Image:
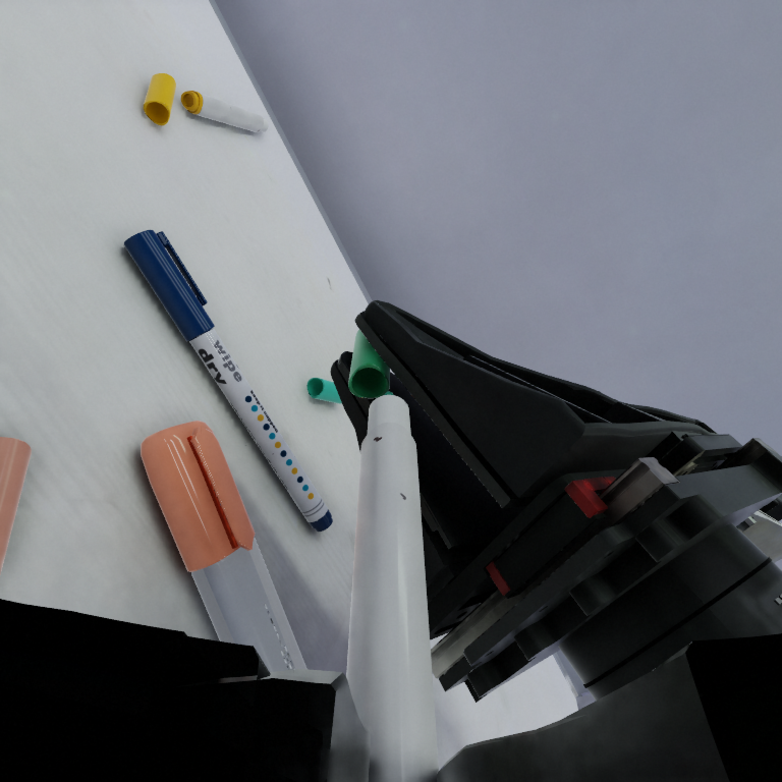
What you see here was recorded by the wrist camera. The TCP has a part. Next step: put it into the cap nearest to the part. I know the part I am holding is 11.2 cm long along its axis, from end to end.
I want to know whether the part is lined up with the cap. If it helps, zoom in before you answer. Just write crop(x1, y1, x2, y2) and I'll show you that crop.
crop(250, 240, 540, 530)
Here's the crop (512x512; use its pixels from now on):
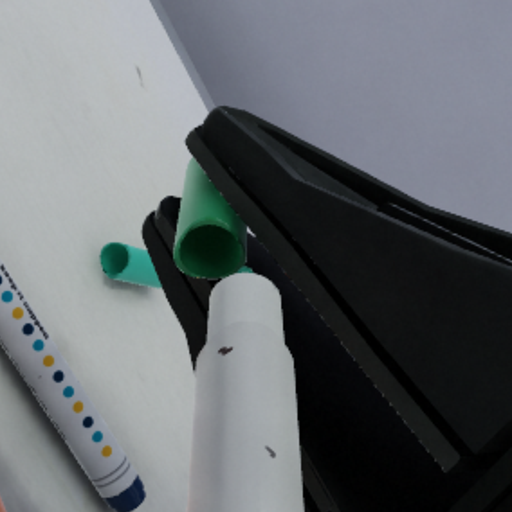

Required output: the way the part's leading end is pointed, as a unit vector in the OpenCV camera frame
[-0.01, -0.60, 0.80]

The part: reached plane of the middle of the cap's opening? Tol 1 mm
no

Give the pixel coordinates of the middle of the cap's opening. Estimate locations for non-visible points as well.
[210, 251]

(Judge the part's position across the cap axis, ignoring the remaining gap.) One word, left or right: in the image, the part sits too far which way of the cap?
right

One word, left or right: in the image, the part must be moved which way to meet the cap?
left

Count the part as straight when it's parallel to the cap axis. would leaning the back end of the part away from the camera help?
no

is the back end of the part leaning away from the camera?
yes

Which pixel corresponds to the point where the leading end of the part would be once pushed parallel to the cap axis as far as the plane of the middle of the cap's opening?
[245, 203]

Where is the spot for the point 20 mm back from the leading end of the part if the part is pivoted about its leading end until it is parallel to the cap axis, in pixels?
[244, 358]

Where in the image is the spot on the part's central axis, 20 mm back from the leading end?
[245, 369]

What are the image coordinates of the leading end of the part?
[245, 269]

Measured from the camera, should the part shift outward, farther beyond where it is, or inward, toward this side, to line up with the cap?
Outward

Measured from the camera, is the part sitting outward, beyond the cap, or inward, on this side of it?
Inward
